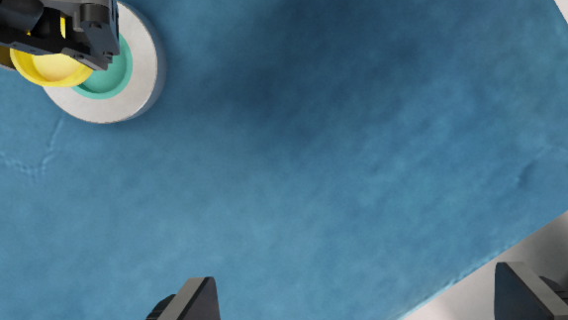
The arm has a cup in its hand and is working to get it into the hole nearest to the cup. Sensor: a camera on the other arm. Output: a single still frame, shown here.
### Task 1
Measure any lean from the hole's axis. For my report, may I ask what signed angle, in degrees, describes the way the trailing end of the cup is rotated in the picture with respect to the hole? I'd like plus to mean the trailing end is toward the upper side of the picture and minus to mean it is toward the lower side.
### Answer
+12°
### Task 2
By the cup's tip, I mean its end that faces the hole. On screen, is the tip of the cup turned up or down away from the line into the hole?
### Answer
down
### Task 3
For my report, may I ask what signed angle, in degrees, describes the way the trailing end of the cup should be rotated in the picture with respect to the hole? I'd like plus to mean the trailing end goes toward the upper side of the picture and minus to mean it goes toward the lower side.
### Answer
-12°
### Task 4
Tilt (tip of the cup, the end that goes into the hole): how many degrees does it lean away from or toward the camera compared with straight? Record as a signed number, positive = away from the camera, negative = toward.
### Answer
4°
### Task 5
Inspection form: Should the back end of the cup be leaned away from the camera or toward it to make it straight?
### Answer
The back end should be leaned 4° away from the camera.
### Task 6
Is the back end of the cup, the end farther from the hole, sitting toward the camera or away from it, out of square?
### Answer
Toward the camera
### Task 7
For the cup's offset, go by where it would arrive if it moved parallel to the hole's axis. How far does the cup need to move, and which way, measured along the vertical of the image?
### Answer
1.4 mm toward the bottom
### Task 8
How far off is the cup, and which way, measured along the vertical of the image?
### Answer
1.4 mm toward the top
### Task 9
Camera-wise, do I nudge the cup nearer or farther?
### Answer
nearer
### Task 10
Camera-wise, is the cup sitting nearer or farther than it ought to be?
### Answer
farther
